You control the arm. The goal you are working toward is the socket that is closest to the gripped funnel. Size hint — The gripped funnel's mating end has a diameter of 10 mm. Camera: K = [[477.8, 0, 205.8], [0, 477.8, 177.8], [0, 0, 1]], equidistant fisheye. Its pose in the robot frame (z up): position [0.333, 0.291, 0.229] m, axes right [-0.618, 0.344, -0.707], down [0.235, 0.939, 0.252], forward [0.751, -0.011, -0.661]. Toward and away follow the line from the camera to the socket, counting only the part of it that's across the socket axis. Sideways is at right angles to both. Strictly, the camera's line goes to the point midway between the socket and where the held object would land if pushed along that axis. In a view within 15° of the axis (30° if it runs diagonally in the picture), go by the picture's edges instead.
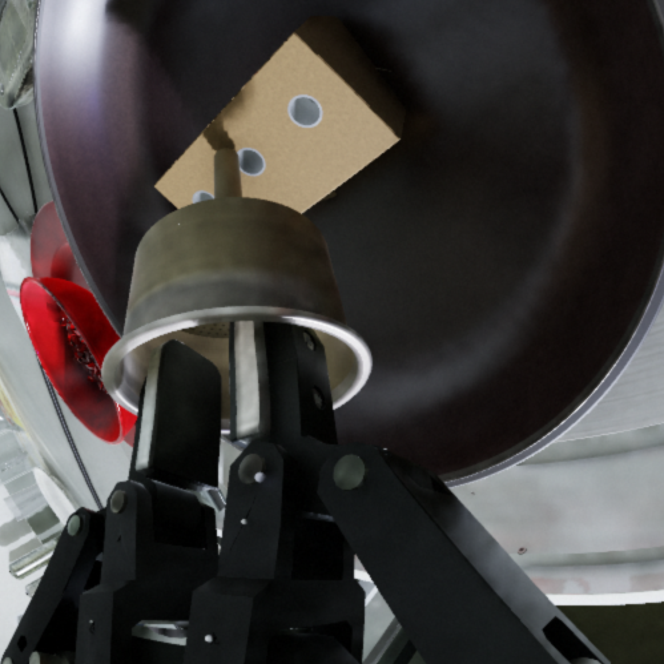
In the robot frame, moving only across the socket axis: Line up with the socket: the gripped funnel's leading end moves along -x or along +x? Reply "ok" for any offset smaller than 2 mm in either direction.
-x
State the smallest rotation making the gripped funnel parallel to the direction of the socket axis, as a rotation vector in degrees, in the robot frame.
[19, 17, -3]
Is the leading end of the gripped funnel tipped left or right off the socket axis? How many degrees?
Left, 24.2°
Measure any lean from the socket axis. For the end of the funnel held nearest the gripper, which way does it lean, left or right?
right
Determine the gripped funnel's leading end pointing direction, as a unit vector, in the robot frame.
[0.44, -0.60, -0.67]
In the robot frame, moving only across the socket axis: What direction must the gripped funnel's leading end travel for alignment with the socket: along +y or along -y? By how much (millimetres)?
+y, 6 mm
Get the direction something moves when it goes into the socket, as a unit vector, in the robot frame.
[0.18, -0.34, -0.92]
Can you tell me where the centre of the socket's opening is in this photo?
(250, 162)
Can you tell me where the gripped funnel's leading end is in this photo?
(226, 158)
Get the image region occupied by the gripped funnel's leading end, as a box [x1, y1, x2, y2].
[213, 148, 239, 168]
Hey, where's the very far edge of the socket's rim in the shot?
(243, 170)
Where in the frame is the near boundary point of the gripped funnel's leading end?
(232, 149)
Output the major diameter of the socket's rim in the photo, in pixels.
28 px
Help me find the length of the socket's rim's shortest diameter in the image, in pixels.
22 px
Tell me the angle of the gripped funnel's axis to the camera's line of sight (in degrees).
36.6°
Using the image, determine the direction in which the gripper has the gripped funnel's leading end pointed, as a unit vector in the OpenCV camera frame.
[0.00, -0.63, 0.78]
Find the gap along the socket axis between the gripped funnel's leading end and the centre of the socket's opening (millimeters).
5 mm
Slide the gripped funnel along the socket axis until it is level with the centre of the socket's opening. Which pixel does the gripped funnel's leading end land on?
(231, 152)
